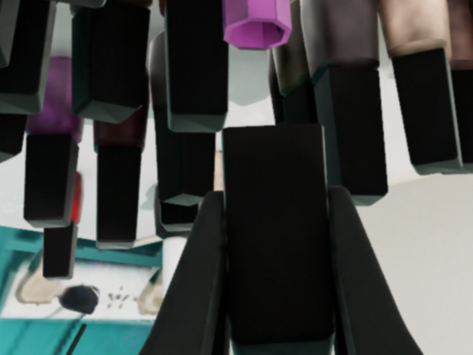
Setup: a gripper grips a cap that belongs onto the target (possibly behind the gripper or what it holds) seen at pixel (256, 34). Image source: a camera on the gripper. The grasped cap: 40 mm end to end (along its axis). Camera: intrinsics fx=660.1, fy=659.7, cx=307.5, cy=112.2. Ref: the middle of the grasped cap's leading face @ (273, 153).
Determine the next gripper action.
Swing the cap's back end 15° away from the viewer, pivoting on its leading end. Move the cap 2.0 mm to the left. Then slide it straight on.
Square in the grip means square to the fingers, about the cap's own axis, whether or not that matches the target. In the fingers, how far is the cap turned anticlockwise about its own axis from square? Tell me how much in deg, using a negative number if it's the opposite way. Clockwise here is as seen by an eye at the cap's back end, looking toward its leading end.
-1
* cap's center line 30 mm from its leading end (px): (280, 297)
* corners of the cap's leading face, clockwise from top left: (220, 127), (323, 122), (319, 176), (227, 181)
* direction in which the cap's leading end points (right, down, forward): [-0.08, -0.80, 0.60]
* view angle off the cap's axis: 56°
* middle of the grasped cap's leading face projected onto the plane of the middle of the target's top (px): (266, 33)
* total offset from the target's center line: 2.1 mm
